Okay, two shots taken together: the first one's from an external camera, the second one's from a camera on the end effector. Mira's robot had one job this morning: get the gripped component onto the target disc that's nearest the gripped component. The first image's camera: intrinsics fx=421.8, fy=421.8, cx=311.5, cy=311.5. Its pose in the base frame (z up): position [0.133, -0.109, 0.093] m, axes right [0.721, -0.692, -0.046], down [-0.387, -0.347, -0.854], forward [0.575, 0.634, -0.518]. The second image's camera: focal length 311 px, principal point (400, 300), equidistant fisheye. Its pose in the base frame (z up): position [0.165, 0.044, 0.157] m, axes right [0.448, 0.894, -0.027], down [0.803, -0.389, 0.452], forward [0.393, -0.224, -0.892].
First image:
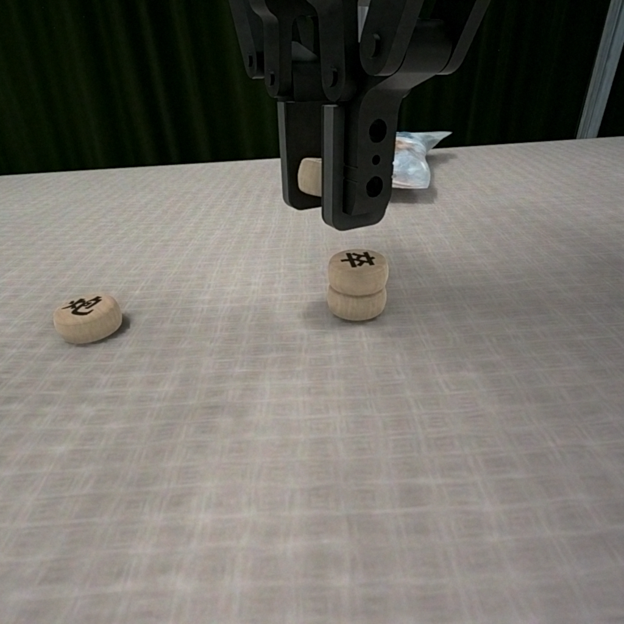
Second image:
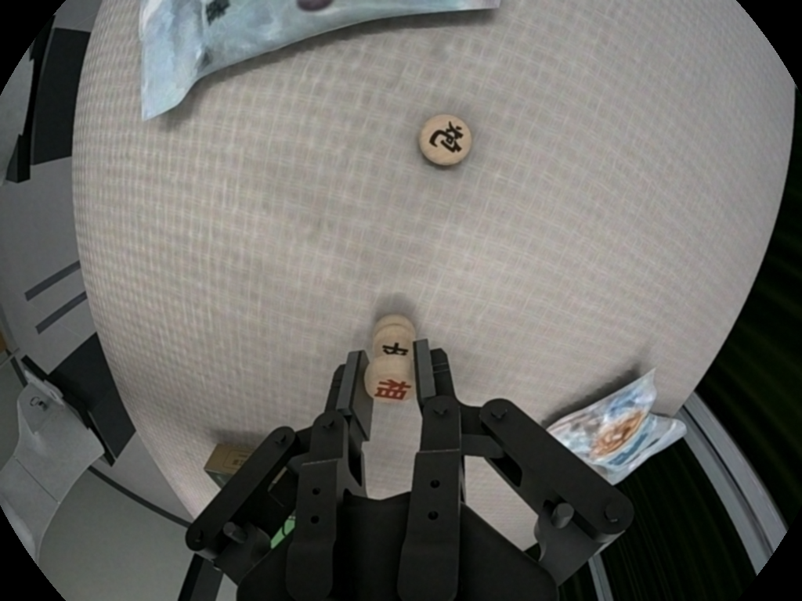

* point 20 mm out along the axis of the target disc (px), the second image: (392, 377)
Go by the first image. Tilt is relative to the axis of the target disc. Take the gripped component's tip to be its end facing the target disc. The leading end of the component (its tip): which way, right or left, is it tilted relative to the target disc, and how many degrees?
Left, 9°
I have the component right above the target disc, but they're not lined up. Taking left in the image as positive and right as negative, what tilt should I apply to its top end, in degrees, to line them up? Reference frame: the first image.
9°
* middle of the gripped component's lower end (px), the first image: (330, 193)
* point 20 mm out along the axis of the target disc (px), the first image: (358, 210)
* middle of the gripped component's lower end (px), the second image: (392, 370)
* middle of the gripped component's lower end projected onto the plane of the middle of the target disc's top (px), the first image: (332, 263)
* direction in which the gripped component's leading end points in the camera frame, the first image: [-0.12, 0.91, 0.40]
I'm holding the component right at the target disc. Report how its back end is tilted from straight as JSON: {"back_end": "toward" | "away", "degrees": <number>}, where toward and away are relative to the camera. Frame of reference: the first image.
{"back_end": "away", "degrees": 8}
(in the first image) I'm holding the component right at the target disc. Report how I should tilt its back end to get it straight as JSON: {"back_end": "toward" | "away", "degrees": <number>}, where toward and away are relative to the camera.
{"back_end": "toward", "degrees": 8}
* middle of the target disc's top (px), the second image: (394, 352)
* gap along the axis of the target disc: 28 mm
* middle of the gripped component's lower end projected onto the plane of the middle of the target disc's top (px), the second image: (394, 336)
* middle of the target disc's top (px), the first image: (357, 259)
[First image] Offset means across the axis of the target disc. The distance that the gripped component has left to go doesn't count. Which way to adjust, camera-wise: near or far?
Far.
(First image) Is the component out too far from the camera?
No
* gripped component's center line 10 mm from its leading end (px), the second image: (392, 388)
